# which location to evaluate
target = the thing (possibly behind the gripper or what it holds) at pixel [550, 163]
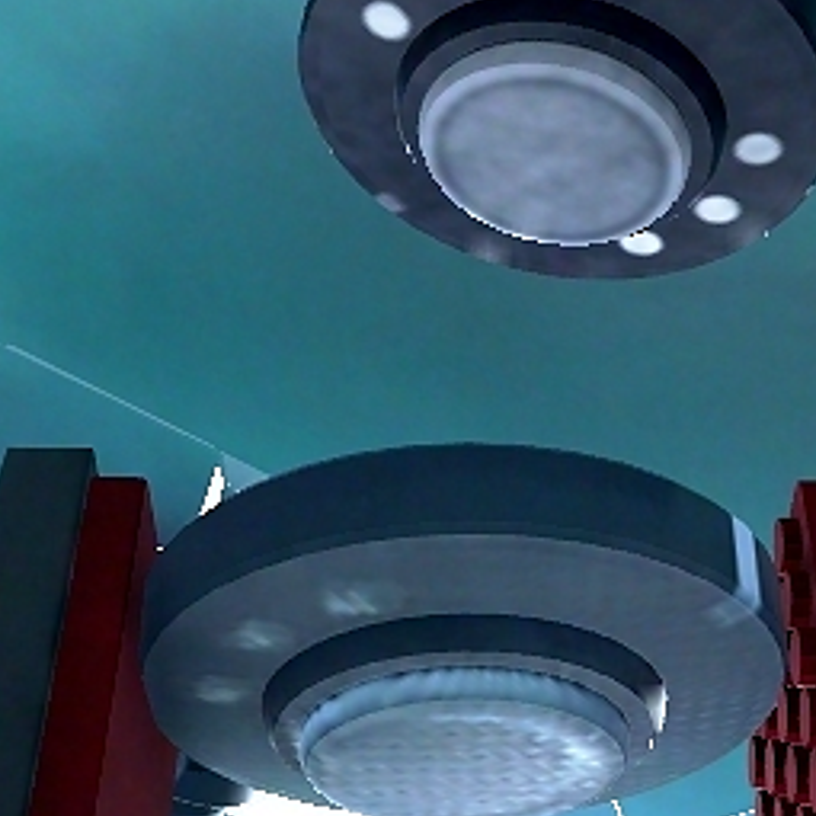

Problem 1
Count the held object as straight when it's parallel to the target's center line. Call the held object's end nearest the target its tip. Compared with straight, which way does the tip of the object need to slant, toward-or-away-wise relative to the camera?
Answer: Toward the camera
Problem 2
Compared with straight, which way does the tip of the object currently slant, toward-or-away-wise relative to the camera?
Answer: Away from the camera
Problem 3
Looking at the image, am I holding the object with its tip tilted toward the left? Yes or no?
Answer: Yes
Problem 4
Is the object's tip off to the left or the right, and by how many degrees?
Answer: The left, 11.3°
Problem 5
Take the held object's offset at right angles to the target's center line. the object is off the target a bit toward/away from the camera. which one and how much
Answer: away, 1.9 mm
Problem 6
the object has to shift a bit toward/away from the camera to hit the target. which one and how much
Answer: toward, 1.9 mm
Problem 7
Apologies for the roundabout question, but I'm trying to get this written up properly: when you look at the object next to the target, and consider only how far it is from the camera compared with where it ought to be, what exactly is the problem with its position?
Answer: It's too far from the camera
